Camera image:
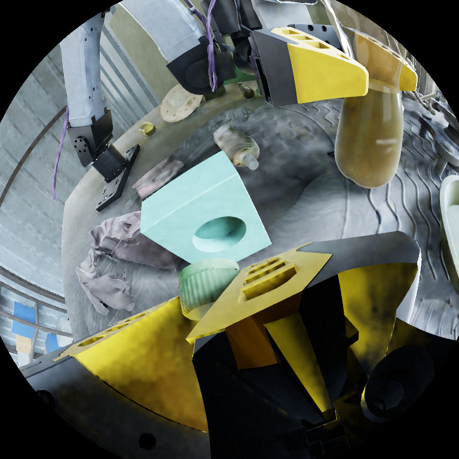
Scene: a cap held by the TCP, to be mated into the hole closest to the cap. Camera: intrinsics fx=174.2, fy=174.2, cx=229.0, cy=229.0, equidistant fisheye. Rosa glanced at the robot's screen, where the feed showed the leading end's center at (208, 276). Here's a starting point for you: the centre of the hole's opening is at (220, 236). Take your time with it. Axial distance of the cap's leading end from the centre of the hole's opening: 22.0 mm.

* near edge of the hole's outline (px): (216, 218)
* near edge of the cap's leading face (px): (201, 260)
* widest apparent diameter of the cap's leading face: 63 px
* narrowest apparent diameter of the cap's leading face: 29 px
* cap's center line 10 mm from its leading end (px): (213, 296)
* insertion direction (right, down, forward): [-0.30, -0.75, 0.59]
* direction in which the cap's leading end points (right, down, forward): [-0.28, -0.71, 0.64]
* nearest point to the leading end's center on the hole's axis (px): (232, 272)
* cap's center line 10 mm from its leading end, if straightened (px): (214, 296)
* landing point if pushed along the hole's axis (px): (198, 238)
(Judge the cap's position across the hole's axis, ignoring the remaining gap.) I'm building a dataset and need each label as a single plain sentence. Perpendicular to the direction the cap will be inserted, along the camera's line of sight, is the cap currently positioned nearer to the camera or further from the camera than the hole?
It is positioned nearer to the camera.
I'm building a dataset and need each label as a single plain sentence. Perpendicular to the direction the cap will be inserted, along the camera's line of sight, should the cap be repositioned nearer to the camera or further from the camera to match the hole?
It should be repositioned further from the camera.
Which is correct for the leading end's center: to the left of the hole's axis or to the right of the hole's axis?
left
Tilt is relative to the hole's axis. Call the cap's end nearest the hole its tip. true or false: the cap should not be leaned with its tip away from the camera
true
